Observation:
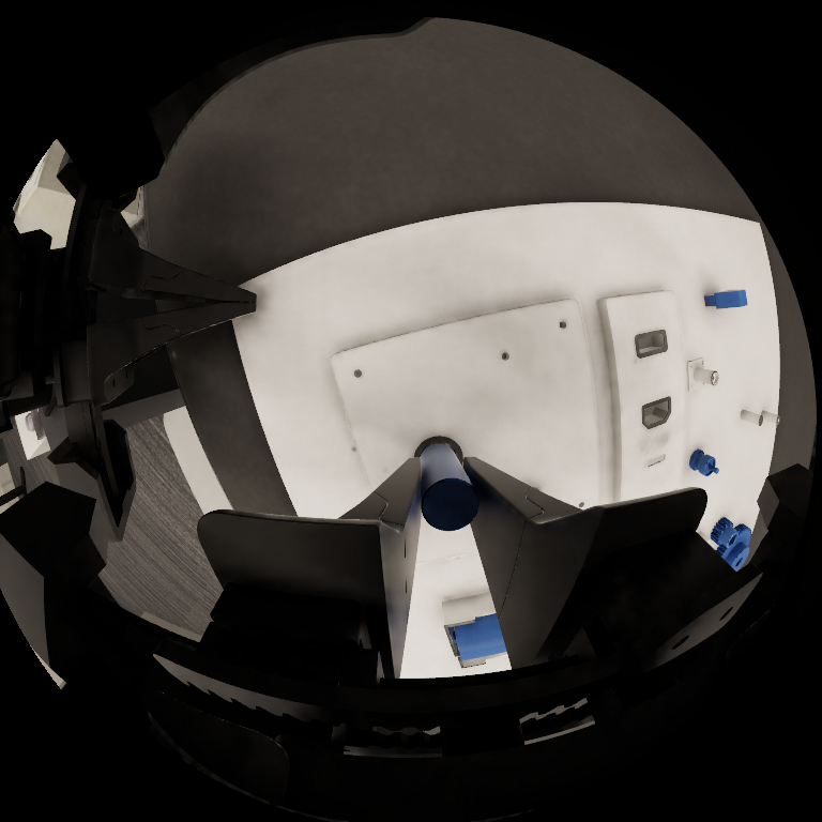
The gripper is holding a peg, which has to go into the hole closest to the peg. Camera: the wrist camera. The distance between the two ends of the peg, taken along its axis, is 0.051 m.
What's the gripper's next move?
Swing the peg's tail end 2° left and 8° away from the camera, pivoting on its leading end. Then push it straight in.
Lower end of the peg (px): (438, 461)
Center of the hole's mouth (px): (438, 459)
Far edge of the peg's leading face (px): (440, 479)
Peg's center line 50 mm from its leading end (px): (452, 507)
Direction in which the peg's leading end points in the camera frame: [0.01, -0.09, 1.00]
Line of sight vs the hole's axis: 23°
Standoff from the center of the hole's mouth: 0.2 cm
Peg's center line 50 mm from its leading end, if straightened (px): (447, 528)
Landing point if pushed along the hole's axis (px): (437, 459)
